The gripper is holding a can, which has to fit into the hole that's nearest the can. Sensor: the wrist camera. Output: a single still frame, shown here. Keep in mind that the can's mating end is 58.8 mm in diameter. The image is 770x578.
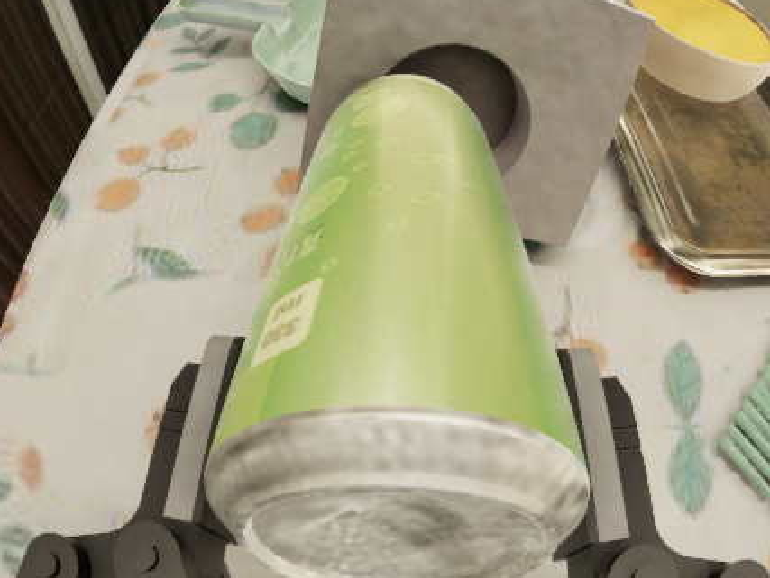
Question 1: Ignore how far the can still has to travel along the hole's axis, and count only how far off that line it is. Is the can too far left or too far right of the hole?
left

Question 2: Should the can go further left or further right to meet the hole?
right

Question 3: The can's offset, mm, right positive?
-18 mm

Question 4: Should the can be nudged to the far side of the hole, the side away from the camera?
No

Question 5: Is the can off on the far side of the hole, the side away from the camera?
Yes
